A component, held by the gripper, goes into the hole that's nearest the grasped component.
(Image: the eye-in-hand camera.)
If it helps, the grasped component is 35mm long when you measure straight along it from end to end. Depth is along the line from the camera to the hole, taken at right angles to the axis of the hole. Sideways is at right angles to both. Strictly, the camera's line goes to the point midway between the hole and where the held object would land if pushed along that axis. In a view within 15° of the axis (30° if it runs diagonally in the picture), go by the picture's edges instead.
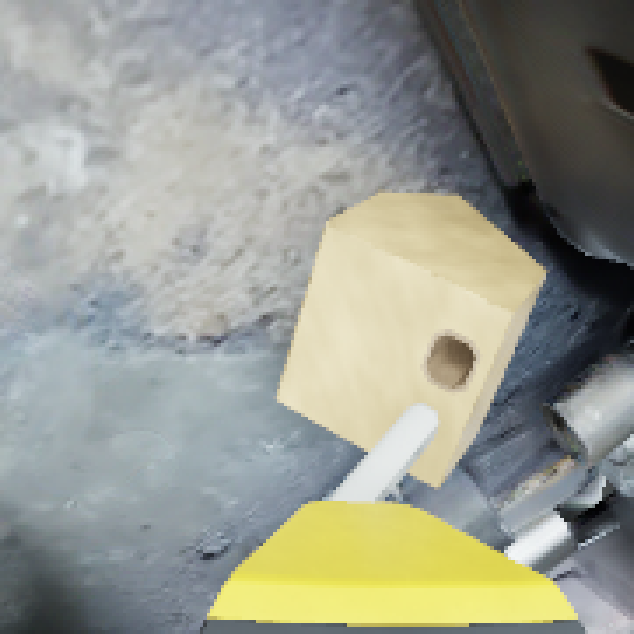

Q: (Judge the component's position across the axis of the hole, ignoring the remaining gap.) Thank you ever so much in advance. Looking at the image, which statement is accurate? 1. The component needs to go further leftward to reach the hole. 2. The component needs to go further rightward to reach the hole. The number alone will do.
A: 1
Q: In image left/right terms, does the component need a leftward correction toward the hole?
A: Yes
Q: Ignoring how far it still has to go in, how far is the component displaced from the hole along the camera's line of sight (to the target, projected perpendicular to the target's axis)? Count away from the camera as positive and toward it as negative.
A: -5.2 mm
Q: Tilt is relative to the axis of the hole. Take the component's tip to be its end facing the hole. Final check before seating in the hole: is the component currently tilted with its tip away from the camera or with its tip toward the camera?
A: It is tilted with its tip 17° toward the camera.
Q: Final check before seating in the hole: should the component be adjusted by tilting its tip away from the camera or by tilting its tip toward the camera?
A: It should be adjusted by tilting its tip 17° away from the camera.
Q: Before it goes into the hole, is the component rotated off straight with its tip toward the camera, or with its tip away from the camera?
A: It's rotated with its tip toward the camera.
